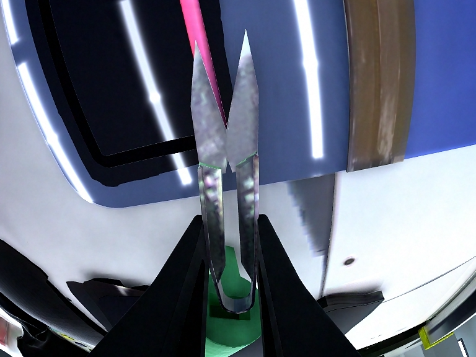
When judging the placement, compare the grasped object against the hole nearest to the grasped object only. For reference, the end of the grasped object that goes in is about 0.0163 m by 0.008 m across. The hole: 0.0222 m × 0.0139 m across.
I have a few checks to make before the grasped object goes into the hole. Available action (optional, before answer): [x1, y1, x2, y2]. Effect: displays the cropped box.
[130, 157, 330, 357]
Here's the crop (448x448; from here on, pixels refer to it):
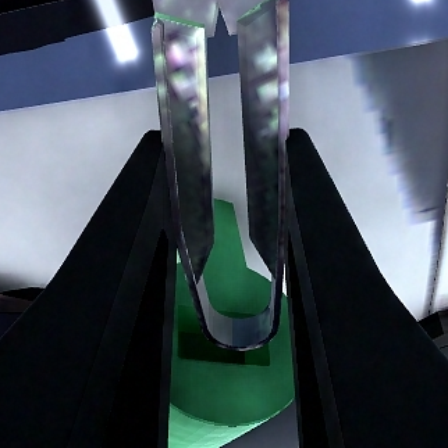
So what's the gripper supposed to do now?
Swing the grasped object's tail end 22.2 deg right and 12.2 deg toward the bottom of the picture, pivoting on its leading end. Twist it 4.4 deg counterclockwise, as seen from its tail end. Shift the grasped object 5.0 mm toward the top of the picture. Then guide it straight in.
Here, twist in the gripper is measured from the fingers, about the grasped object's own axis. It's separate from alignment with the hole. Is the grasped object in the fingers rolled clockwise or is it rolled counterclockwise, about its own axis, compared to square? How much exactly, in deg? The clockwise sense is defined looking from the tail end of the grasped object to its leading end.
1.4 deg counterclockwise
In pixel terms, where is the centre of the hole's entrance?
(224, 336)
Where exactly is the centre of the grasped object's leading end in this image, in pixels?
(241, 336)
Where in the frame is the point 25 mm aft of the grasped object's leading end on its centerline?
(236, 255)
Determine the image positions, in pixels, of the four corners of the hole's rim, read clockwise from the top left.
(178, 304), (265, 315), (270, 366), (177, 357)
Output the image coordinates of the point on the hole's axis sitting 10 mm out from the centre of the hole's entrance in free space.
(239, 319)
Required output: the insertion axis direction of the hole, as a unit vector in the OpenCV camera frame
[-0.35, 0.78, 0.52]
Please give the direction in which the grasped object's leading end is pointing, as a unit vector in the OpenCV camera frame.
[0.03, 0.93, 0.37]
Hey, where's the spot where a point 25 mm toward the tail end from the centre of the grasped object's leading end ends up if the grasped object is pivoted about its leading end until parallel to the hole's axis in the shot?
(291, 282)
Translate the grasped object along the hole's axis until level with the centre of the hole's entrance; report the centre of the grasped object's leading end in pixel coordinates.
(223, 355)
